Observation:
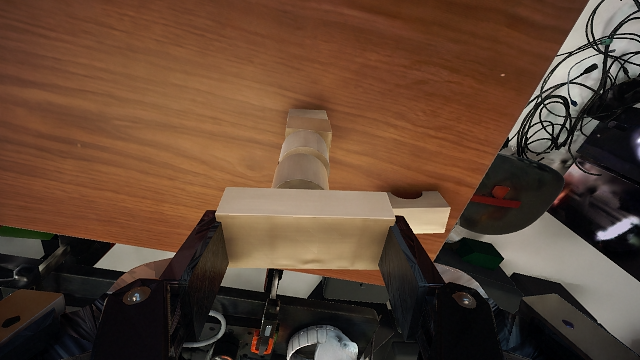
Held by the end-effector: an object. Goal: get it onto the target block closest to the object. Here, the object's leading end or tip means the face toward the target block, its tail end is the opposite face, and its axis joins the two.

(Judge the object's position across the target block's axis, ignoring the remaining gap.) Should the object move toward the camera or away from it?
away

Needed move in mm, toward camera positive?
-4.4 mm

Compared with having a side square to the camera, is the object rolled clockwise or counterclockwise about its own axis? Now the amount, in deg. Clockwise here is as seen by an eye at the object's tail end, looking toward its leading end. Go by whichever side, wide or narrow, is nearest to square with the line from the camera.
clockwise, 2°

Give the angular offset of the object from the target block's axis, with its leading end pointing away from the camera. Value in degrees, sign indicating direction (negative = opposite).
-8

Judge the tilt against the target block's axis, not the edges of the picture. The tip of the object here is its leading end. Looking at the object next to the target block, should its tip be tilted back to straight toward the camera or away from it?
Its tip should be tilted back away from the camera.

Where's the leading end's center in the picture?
(306, 216)

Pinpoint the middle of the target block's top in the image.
(300, 207)

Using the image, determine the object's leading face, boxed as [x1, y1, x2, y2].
[225, 185, 386, 241]

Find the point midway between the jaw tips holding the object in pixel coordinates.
(305, 227)

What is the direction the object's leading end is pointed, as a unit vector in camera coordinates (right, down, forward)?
[-0.03, -0.60, 0.80]

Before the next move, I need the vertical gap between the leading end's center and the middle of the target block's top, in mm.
13.2 mm

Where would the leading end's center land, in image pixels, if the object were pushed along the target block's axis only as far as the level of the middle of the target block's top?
(306, 198)

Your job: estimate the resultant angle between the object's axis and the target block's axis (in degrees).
8°
